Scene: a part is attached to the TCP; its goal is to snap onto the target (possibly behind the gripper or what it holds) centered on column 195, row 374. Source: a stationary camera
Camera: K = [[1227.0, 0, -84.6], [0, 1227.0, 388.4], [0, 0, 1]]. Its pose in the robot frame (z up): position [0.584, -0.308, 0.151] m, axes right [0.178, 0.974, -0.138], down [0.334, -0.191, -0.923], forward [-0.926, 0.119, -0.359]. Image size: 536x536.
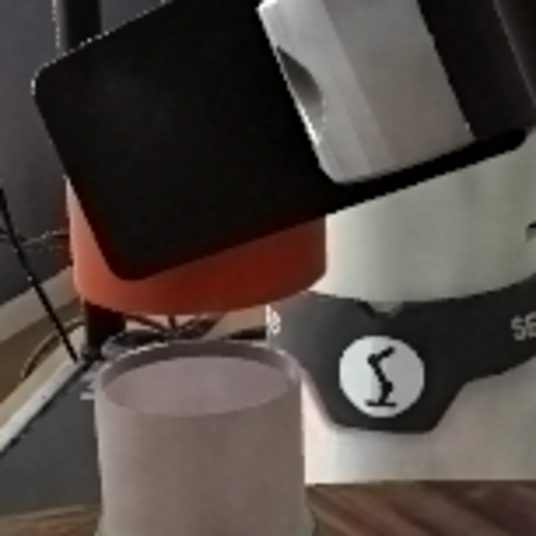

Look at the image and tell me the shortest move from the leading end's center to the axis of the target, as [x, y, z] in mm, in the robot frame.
[-4.2, 0.6, 0.0]

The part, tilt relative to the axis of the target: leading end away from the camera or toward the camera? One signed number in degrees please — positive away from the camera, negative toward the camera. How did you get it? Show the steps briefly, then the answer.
If it were straight, the part would be seen about 73° from end-on
It's seen about 73° from end-on
Its back end leans 73 - 73 = 0°
Answer: 0

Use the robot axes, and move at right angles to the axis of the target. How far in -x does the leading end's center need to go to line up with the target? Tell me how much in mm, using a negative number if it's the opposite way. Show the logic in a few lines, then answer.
Move right ≈ -1.0 mm, along [0.36, 0.93, 0.00]
Move away from the camera ≈ 4.1 mm, along [-0.93, 0.36, 0.00]
x: -1.0 × 0.36 + 4.1 × -0.93 = -4.2 mm
Answer: 4.2

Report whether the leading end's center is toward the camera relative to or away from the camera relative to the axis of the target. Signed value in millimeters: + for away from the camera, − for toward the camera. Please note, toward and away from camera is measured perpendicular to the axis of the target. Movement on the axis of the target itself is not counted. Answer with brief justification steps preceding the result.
Leading end at [198, 275], target at [195, 374]
Gap along the axis ≈ 12.9 mm
Pushed straight on, it lands at [204, 387]
Its miss has a component of 13.8 px toward the camera
Scale that way ≈ 3.33 px/mm
Offset = 13.8 / 3.33 = 4.1 mm
Answer: -4.1

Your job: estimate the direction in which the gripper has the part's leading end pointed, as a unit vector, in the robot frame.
[0.00, 0.00, -1.00]
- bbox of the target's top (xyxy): [93, 338, 301, 415]
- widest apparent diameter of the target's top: 209 px
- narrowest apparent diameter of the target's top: 75 px
